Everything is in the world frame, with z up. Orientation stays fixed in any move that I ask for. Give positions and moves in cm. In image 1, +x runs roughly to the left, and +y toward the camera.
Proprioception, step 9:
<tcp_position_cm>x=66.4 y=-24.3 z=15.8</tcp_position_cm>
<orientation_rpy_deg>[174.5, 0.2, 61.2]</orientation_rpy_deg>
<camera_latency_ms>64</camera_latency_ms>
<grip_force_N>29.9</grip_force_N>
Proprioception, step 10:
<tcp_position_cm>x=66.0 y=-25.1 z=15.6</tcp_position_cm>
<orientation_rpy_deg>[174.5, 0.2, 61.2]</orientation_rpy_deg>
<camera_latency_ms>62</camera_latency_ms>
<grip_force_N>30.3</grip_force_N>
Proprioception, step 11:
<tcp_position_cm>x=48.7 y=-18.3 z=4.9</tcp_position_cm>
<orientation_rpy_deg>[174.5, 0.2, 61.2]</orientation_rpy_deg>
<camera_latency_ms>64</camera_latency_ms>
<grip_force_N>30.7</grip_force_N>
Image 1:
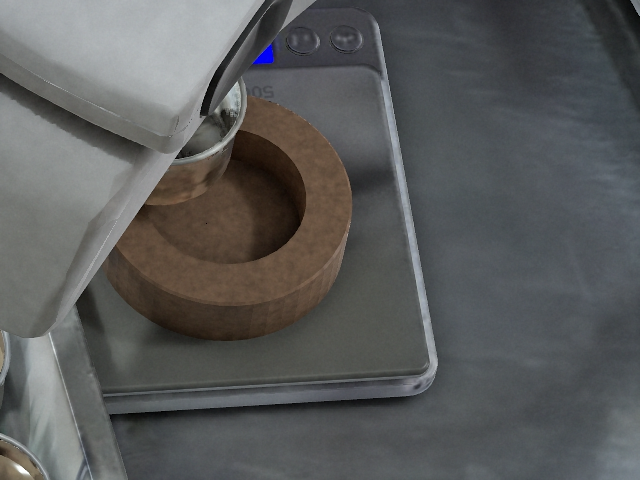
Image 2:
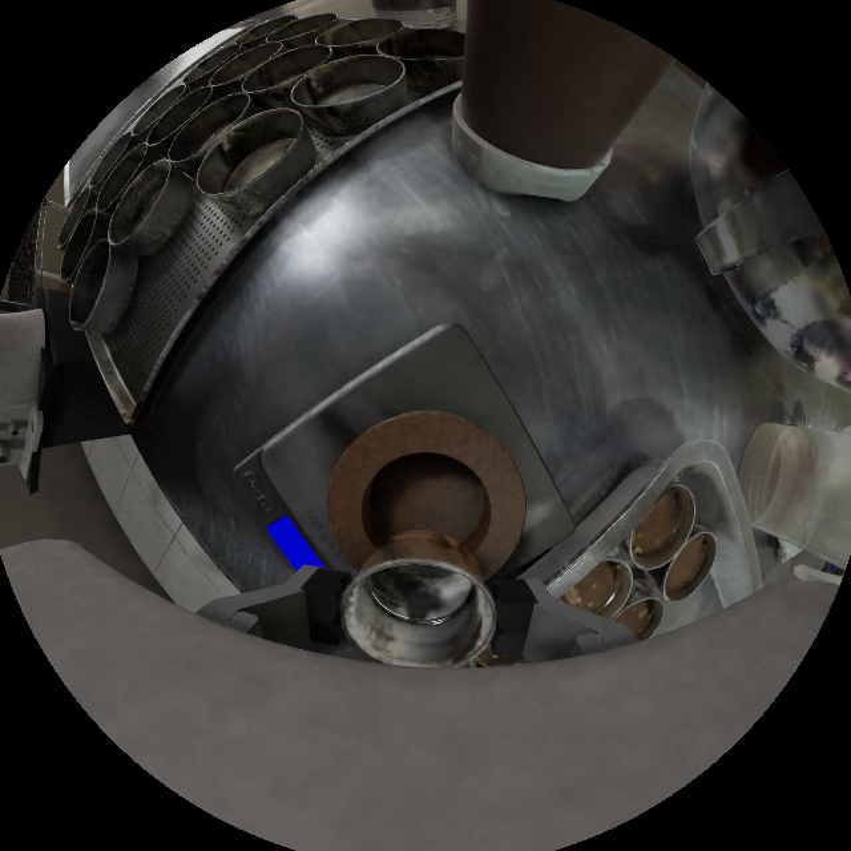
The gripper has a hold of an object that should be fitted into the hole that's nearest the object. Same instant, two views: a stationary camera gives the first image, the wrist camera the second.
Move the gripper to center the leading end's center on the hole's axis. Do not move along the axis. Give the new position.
x=46.9 y=-17.2 z=4.9
